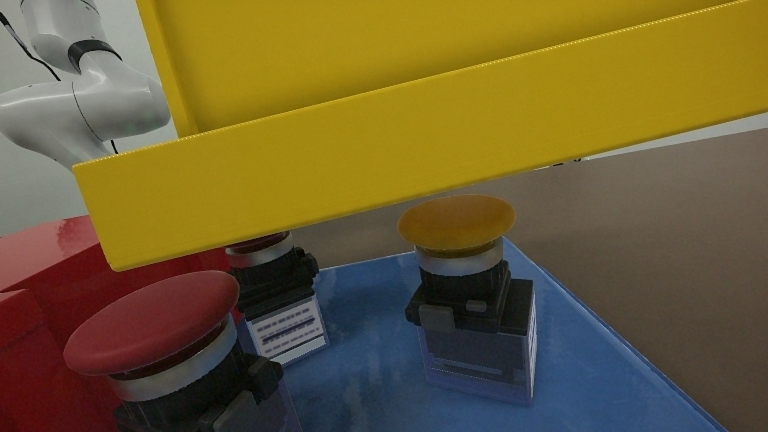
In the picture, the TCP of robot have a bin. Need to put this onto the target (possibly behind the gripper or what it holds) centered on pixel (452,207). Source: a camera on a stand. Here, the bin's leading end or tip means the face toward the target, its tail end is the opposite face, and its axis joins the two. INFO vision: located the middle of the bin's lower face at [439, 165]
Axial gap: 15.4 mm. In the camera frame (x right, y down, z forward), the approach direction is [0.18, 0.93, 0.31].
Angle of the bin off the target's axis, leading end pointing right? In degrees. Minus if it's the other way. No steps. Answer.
5

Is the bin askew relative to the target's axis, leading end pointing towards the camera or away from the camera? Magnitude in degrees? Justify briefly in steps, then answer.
If it were straight, the bin would be seen about 79° from end-on
It's seen about 87° from end-on
Its tail end leans 87 - 79 = 8° away from the camera, so its leading end points towards the camera
Answer: 8° towards

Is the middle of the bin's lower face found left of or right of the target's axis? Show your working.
Leading end at [439, 165], target at [452, 207]
Gap along the axis ≈ 15.4 mm
Pushed straight on, it lands at [445, 210]
Its miss has a component of 7.4 px left
Scale that way ≈ 2.97 px/mm
Offset = 7.4 / 2.97 = 2.5 mm
Answer: left

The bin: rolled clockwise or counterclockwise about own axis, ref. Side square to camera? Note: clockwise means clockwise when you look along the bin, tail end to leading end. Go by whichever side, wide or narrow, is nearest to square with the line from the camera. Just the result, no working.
counterclockwise

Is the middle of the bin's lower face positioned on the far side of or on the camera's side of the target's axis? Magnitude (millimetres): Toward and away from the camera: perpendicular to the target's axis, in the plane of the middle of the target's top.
1.5 mm to the camera's side
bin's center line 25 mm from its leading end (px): [423, 88]
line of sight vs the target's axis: 72°
